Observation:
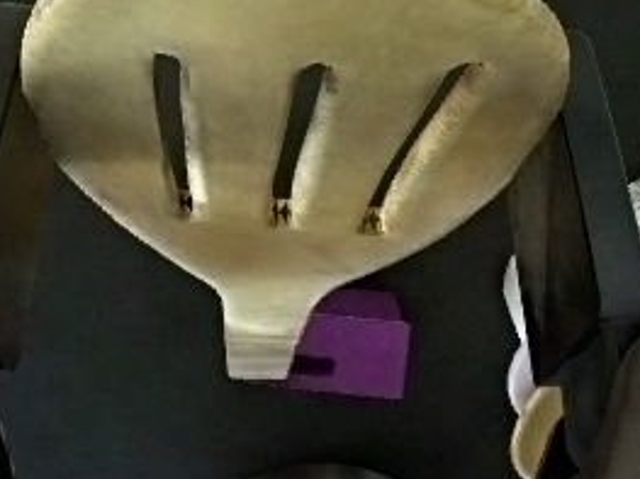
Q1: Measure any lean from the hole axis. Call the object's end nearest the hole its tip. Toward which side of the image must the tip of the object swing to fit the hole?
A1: Right
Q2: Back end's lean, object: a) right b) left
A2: a
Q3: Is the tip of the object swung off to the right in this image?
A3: No.
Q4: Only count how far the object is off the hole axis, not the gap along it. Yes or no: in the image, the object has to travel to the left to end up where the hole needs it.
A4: No
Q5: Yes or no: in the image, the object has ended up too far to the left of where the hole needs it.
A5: Yes
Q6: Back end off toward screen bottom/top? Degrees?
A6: Toward screen top, 11°
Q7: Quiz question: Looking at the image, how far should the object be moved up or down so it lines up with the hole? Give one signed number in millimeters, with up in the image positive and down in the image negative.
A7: +3 mm
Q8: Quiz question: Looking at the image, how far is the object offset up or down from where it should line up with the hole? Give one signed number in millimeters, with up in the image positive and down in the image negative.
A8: -3 mm
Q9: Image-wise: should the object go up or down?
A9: Up
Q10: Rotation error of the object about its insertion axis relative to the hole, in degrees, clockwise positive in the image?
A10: -7
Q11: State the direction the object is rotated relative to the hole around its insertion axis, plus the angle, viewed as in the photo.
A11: counterclockwise, 7°
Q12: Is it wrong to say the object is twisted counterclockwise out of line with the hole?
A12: No
